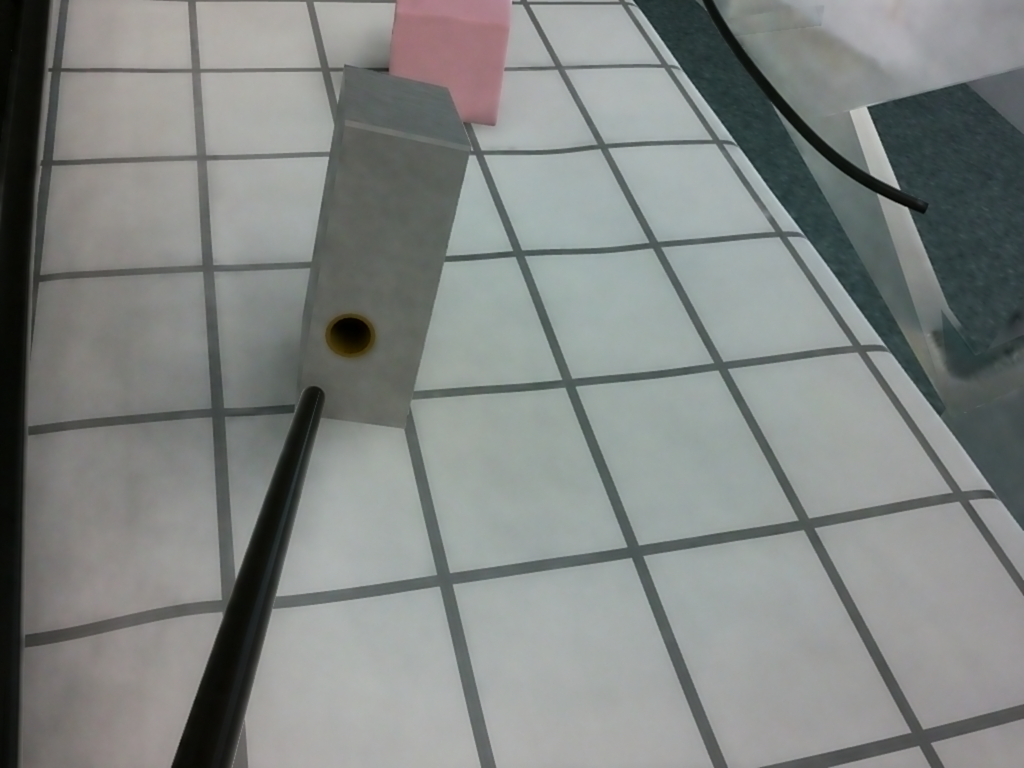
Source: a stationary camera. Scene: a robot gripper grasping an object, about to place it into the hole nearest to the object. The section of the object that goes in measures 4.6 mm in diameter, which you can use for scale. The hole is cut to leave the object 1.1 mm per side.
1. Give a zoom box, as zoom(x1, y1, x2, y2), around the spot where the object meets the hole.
zoom(210, 300, 420, 510)
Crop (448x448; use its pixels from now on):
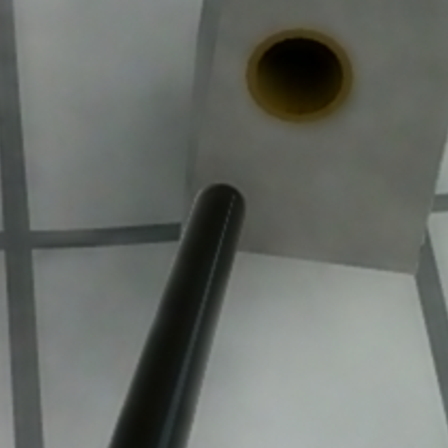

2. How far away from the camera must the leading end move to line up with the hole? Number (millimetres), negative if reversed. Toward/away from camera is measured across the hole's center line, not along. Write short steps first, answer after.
Leading end at [222, 200], hole at [299, 76]
Gap along the axis ≈ 5.8 mm
Pushed straight in, it lands at [224, 164]
Its miss has a component of 89.9 px farther from the camera
Scale that way ≈ 10.96 px/mm
Offset = 89.9 / 10.96 = 8.2 mm
Final answer: -8.2

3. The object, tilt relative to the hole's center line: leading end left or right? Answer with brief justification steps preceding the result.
Leading end at [222, 200]
20 mm back along its center line: [180, 340]
If it were straight, that would be at [215, 344]
The difference has a component of 34.9 px left
At about 14.57 px/mm, that's 34.9 / 14.57 = 2.4 mm
Its back end leans asin(2.4 / 20) = 7° that way, so its leading end points right
Final answer: Right

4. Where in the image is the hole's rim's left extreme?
[255, 75]

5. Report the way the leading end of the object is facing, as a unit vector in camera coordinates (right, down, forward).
[-0.03, -0.48, 0.87]

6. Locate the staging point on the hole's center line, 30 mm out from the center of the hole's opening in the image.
[302, 279]

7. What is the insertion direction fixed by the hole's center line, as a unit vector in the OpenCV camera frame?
[-0.15, -0.50, 0.85]

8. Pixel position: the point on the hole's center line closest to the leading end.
[300, 110]
